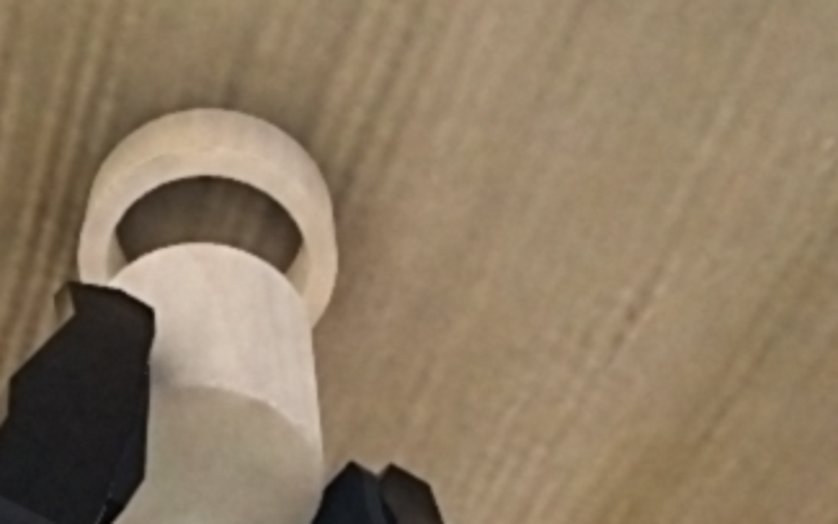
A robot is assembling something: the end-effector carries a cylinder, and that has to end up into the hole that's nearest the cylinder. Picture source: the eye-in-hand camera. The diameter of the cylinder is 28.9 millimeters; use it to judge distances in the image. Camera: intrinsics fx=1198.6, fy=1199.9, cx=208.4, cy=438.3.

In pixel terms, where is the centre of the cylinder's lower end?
(200,340)
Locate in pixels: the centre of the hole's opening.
(207,269)
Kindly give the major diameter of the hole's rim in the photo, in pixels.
202 px
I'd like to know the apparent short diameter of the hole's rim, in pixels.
176 px
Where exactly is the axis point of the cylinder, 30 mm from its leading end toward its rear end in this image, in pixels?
(195,487)
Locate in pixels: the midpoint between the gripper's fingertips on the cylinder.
(200,435)
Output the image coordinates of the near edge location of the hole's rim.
(212,176)
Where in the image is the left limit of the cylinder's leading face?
(90,334)
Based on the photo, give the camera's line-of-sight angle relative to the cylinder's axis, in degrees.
33°
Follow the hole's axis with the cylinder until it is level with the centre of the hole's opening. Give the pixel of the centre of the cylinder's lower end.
(207,217)
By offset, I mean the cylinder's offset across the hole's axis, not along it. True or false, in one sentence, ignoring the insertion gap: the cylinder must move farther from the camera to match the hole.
True, it must move farther from the camera.
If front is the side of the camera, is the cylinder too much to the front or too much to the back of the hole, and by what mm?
Too much to the front, 9.2 mm.
